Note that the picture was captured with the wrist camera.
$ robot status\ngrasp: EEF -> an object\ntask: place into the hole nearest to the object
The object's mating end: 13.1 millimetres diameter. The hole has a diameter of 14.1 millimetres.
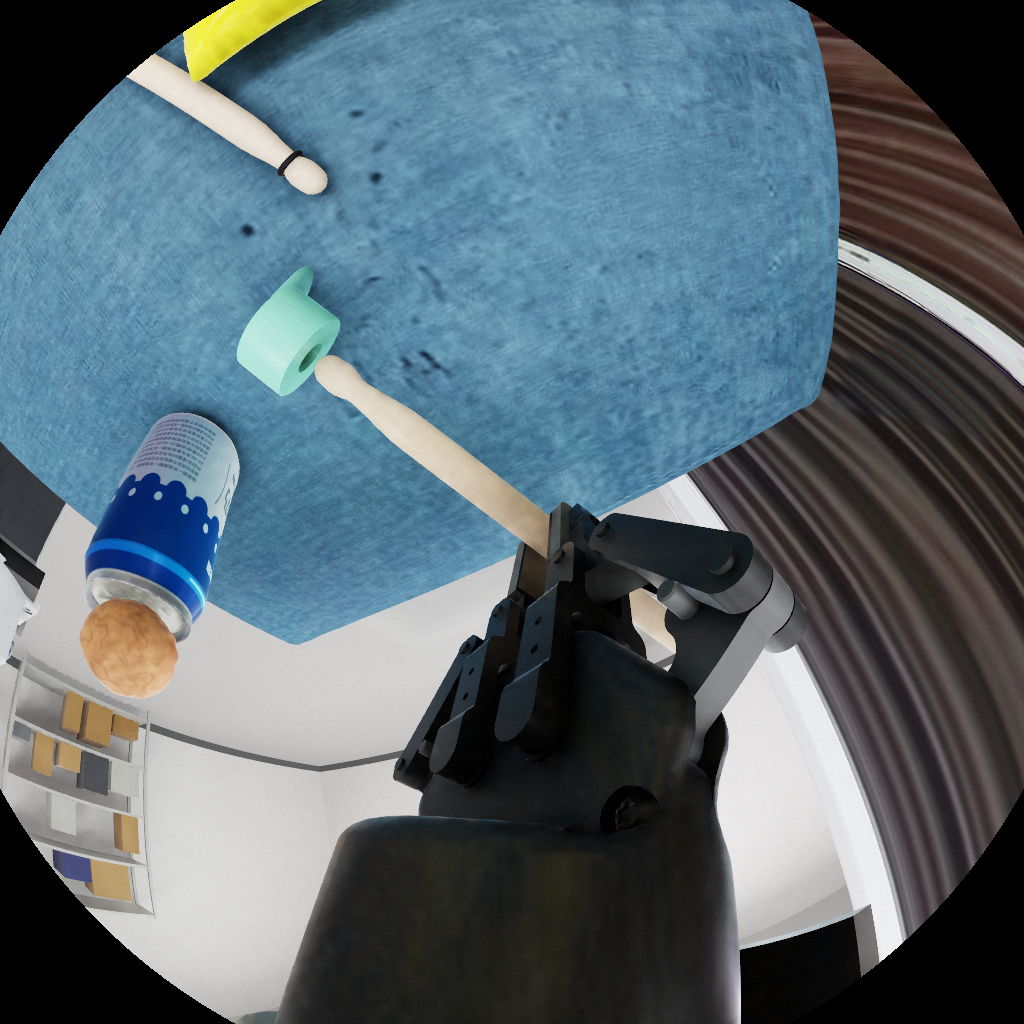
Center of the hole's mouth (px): [310, 357]
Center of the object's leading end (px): [318, 362]
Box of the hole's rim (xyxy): [298, 343, 322, 372]
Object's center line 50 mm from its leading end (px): [415, 436]
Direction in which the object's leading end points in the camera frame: [-0.78, -0.60, -0.20]
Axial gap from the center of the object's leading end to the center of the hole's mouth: 4 mm
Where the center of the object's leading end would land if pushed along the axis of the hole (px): [312, 357]
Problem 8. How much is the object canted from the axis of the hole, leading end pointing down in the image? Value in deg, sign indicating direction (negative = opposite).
0
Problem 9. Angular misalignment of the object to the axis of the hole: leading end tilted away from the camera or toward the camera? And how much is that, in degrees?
Away, 8°
